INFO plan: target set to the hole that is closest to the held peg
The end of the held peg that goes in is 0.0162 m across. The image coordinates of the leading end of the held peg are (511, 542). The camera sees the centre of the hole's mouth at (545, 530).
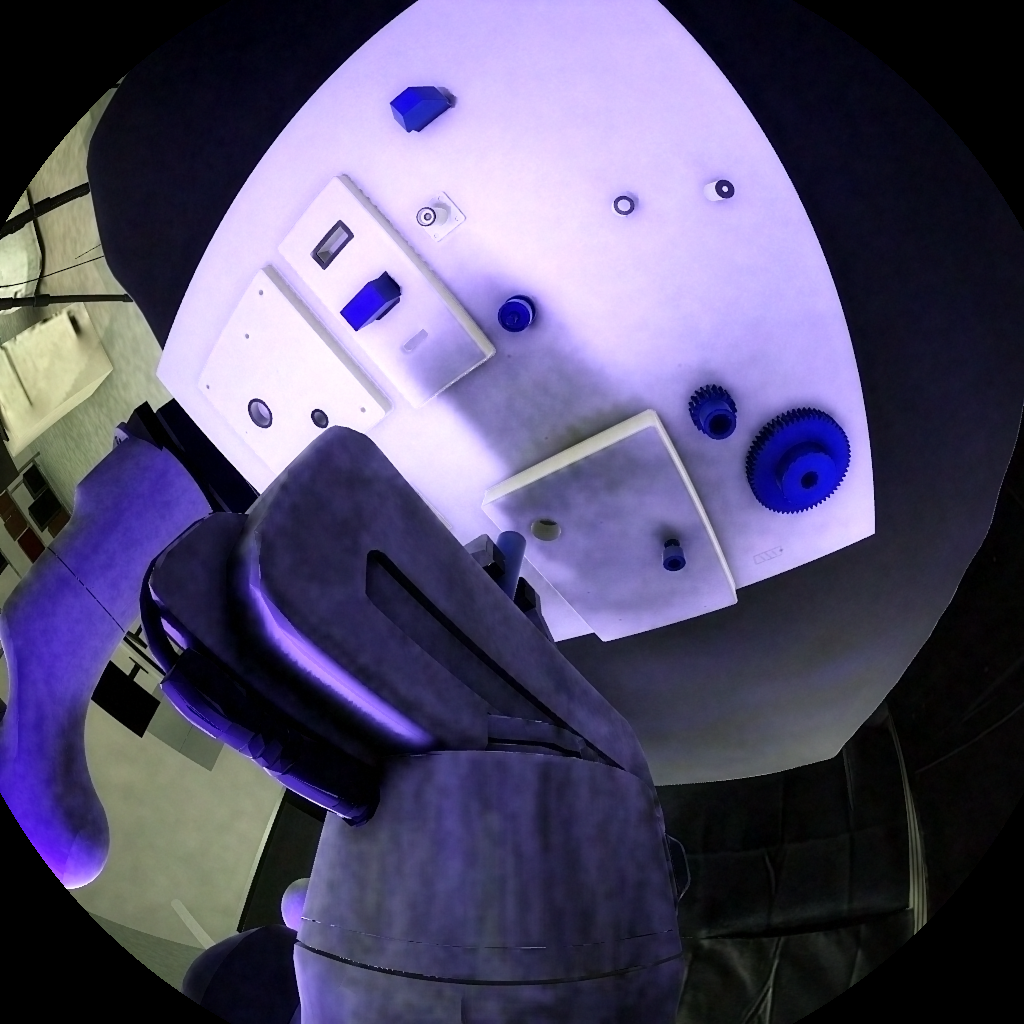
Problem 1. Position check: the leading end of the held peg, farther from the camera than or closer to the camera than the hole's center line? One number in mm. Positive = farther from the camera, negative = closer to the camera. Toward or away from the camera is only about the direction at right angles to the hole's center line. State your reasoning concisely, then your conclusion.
Leading end at (511, 542), hole at (545, 530)
Gap along the axis ≈ 16.7 mm
Pushed straight in, it lands at (517, 521)
Its miss has a component of 2.3 px closer to the camera
Scale that way ≈ 1.3 px/mm
Offset = 2.3 / 1.3 = 1.8 mm
Final answer: -1.8
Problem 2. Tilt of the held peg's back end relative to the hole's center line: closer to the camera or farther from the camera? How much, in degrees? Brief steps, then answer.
If it were straight, the held peg would be seen about 46° from end-on
It's seen about 40° from end-on
Its back end leans 46 - 40 = 6° closer to the camera, so its leading end points farther from the camera
Final answer: closer, 6 deg
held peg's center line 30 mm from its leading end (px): (500, 581)
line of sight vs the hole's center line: 43 deg
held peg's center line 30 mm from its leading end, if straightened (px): (500, 585)
